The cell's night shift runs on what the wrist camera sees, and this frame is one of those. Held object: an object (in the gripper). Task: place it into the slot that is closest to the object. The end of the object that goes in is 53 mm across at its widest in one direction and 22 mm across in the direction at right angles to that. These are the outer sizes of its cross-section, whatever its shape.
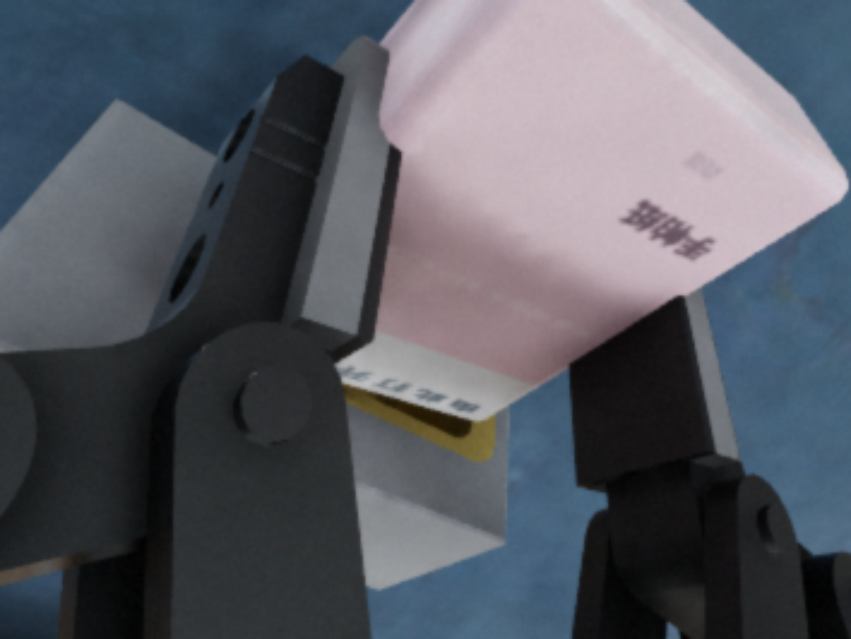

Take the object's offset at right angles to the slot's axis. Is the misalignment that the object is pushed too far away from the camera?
No
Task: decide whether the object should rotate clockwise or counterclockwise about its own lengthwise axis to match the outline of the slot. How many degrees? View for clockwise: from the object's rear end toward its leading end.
clockwise, 7 degrees
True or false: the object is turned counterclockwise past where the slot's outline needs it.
True
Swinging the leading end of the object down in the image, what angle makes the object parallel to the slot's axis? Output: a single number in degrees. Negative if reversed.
-4
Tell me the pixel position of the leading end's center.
[358, 332]
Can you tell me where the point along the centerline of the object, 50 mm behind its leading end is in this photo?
[562, 157]
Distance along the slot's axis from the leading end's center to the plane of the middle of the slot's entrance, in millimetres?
6 mm
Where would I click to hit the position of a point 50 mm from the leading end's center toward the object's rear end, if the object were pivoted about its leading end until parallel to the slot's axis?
[579, 180]
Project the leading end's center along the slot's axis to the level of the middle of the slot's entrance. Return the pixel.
[336, 348]
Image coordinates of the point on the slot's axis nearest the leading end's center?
[385, 312]
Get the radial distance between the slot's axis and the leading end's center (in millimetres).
8 mm
